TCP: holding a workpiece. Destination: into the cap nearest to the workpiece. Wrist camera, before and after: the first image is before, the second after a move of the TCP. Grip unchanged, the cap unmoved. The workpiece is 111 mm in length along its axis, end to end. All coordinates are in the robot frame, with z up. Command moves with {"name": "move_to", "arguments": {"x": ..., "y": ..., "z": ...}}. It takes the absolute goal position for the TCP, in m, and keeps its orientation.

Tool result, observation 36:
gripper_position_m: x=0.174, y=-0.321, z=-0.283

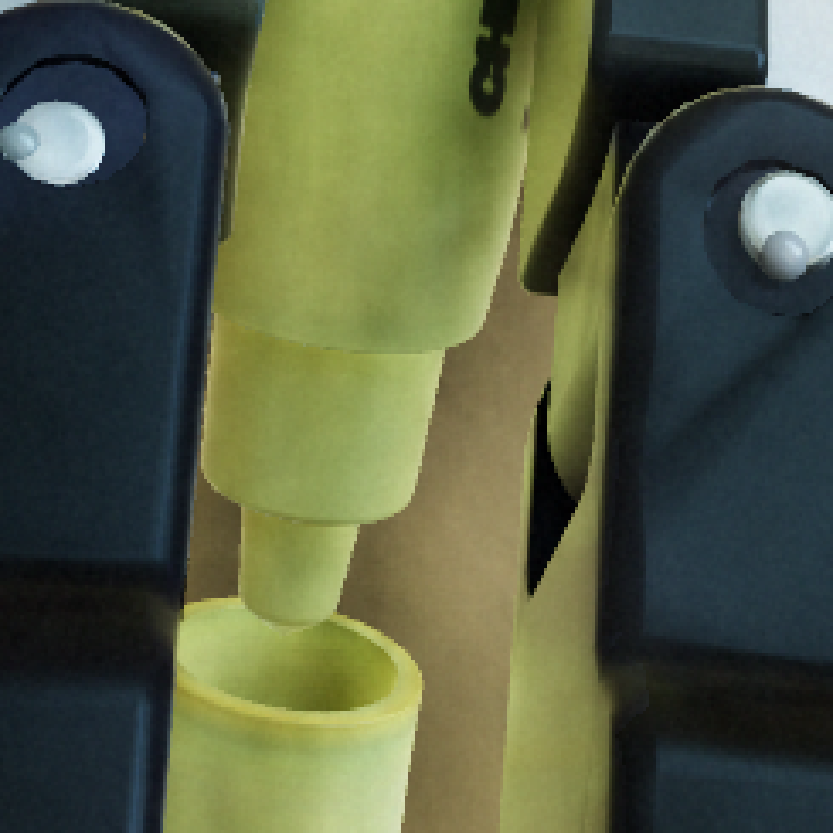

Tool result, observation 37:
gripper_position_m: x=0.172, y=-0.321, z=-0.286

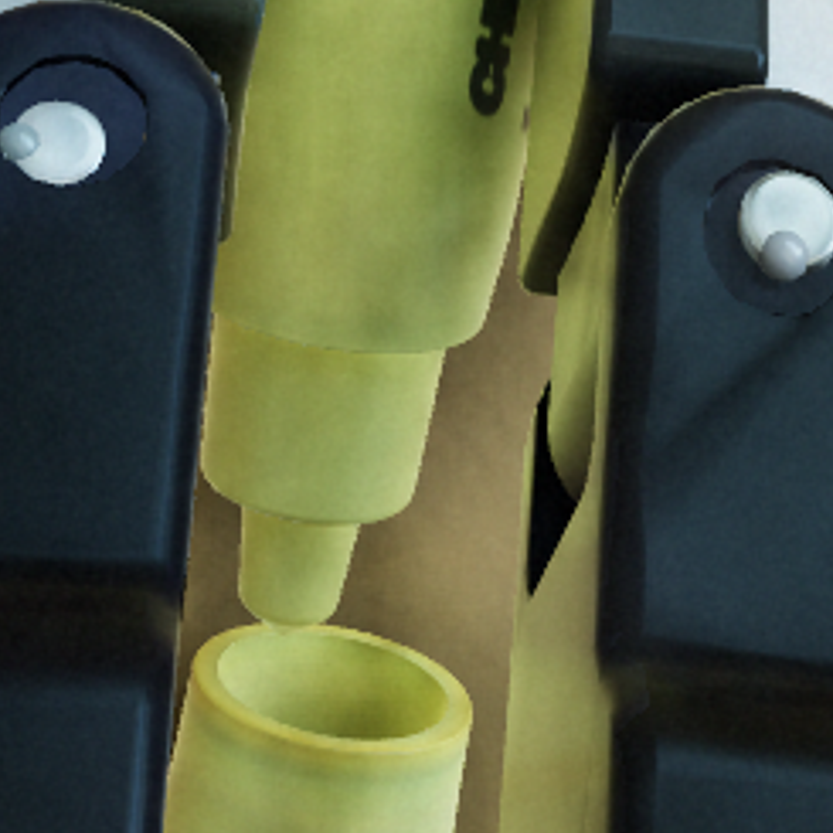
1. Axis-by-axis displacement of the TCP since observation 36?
x=-0.002, y=0.000, z=-0.003
